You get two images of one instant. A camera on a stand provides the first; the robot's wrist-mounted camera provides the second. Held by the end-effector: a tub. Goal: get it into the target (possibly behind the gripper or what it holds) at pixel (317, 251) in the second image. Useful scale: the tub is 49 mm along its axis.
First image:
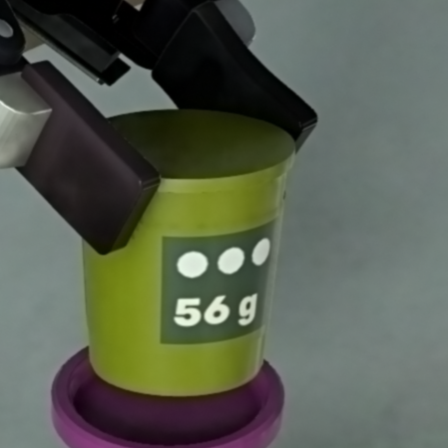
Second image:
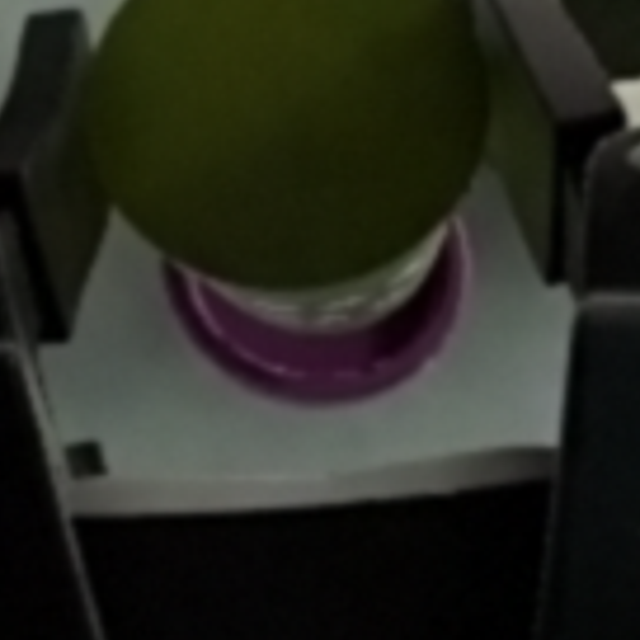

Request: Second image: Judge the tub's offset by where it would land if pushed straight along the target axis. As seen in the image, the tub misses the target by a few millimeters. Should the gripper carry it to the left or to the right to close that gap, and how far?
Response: To the right, 0.8 mm
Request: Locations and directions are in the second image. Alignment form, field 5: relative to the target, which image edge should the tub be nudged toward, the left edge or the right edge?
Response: Right edge
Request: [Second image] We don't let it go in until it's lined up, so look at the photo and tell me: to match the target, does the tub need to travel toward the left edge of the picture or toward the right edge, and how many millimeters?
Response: Toward the right edge, 0.8 mm
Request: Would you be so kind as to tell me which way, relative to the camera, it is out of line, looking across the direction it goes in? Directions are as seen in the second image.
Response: Away from the camera
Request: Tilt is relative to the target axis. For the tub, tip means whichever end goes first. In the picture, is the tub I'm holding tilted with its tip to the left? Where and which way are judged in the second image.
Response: No
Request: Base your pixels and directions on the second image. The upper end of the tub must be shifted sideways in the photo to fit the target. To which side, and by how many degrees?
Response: Right, 6°
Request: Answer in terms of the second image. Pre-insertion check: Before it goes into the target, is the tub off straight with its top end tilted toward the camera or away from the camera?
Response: Its top end is tilted 10° toward the camera.
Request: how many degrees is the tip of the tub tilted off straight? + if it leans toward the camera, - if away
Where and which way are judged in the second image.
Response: -10°
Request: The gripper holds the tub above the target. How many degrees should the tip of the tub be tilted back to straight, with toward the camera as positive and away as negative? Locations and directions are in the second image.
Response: +10°
